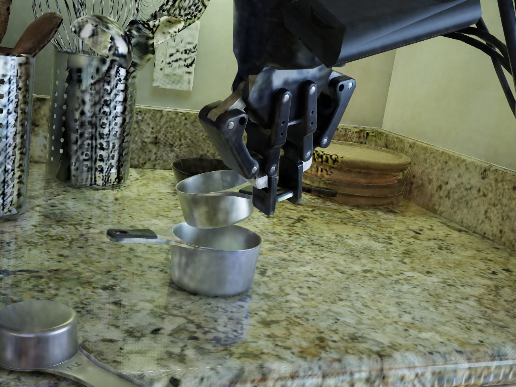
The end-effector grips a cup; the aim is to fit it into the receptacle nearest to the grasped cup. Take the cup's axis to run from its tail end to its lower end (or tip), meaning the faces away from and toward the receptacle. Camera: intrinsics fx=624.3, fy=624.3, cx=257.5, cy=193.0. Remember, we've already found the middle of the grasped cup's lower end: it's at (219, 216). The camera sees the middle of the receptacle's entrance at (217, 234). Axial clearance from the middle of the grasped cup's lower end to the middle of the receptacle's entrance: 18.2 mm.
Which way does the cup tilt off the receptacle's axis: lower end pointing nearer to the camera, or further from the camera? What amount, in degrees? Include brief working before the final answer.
If it were straight, the cup would be seen about 74° from end-on
It's seen about 71° from end-on
Its tail end leans 74 - 71 = 3° nearer to the camera, so its lower end points further from the camera
So: 3 deg further
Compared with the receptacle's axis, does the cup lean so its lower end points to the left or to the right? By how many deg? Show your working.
Lower end at (219, 216)
30 mm back along its center line: (214, 185)
If it were straight, that would be at (223, 185)
The difference has a component of 9.0 px to the left
At about 1.09 px/mm, that's 9.0 / 1.09 = 8.3 mm
Its tail end leans asin(8.3 / 30) = 16° that way, so its lower end points to the right
So: 16 deg right
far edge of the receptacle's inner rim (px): (218, 222)
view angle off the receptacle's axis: 72 deg
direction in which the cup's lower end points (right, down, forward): [0.14, 0.95, 0.30]
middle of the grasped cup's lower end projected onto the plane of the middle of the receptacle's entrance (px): (217, 234)
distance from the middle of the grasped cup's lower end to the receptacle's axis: 1.2 mm
